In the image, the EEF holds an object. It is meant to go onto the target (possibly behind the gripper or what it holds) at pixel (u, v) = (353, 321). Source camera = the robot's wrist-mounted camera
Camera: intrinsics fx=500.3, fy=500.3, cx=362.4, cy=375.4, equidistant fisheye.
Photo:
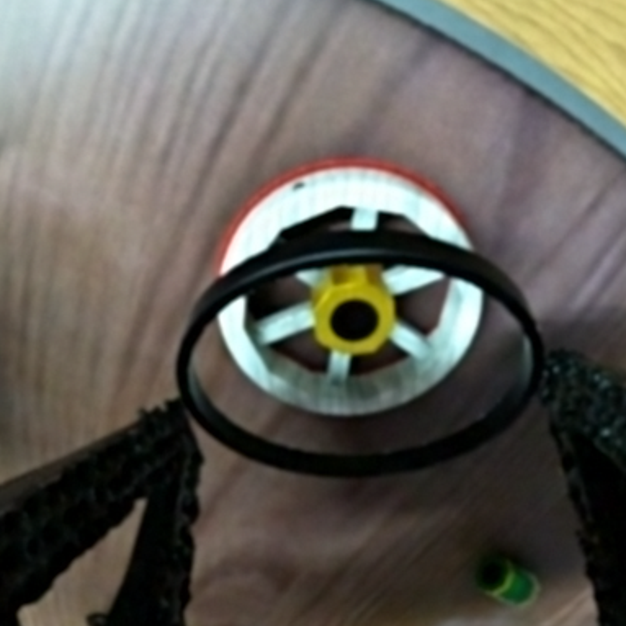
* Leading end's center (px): (360, 374)
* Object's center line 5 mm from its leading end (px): (361, 394)
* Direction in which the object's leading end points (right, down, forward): [-0.04, -0.80, 0.60]
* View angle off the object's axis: 52.7 deg
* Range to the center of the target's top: 11.8 cm
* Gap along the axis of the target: 20.9 mm
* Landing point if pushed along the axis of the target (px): (351, 322)
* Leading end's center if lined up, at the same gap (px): (363, 372)

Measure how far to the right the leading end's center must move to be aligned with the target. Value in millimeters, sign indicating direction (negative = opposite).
0.6

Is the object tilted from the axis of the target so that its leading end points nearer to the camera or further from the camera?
Nearer
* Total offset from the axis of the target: 0.6 mm
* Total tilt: 17.3 deg
